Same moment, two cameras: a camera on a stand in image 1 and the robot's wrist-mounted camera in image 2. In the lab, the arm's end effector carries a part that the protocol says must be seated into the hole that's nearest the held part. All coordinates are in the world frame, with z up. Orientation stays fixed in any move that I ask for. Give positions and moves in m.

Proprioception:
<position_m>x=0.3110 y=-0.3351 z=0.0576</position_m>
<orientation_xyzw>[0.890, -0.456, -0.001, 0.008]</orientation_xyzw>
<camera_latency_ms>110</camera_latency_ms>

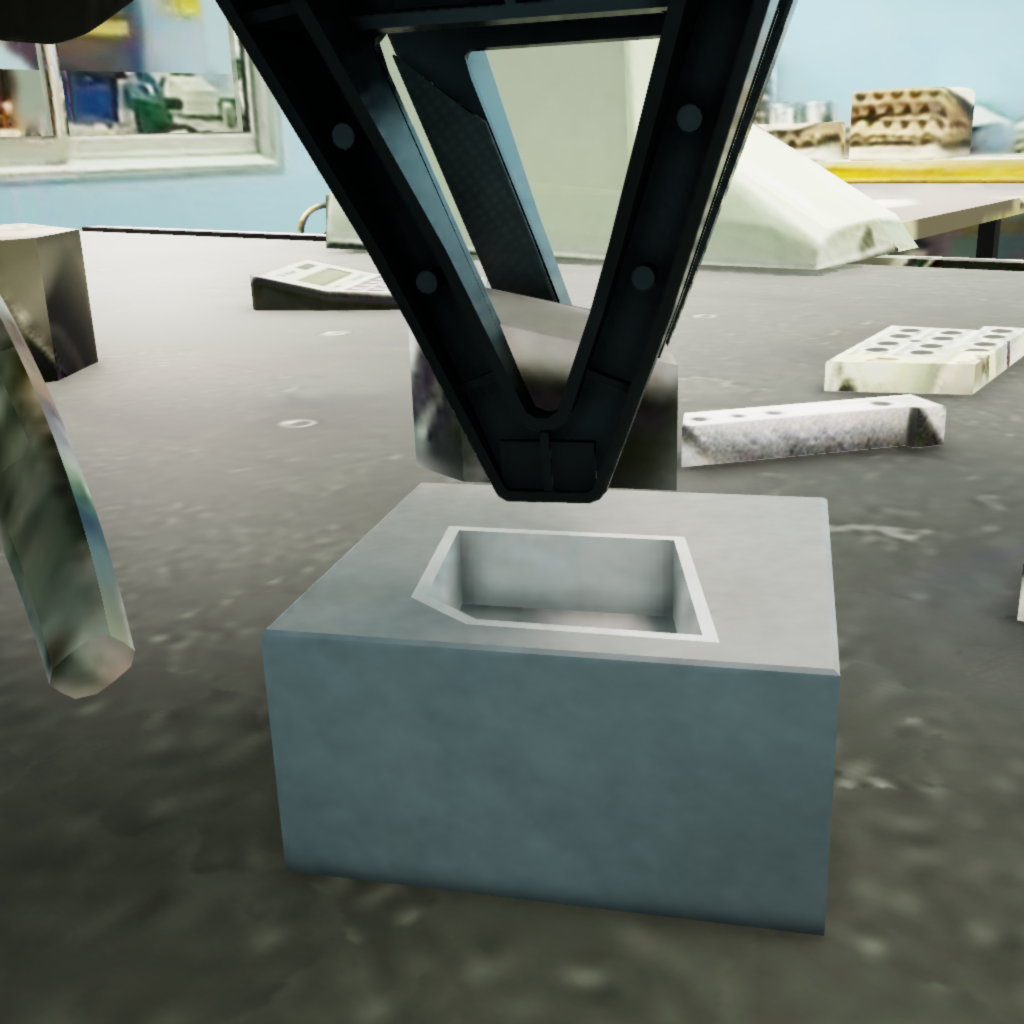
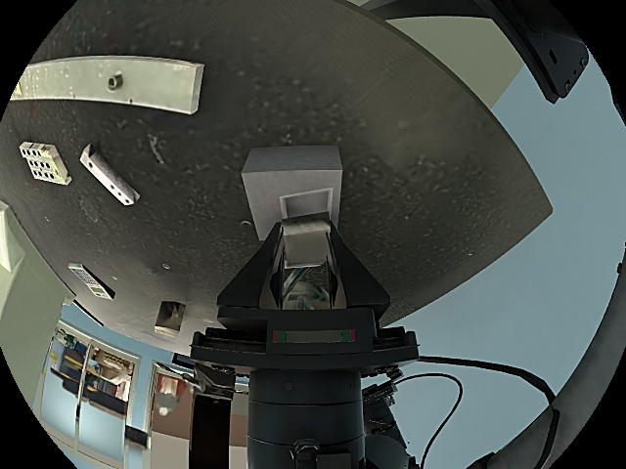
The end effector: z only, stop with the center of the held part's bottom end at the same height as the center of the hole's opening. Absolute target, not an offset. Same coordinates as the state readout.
x=0.3110 y=-0.3351 z=0.0388
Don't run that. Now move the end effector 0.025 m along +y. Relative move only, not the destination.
x=0.0000 y=0.0250 z=0.0000
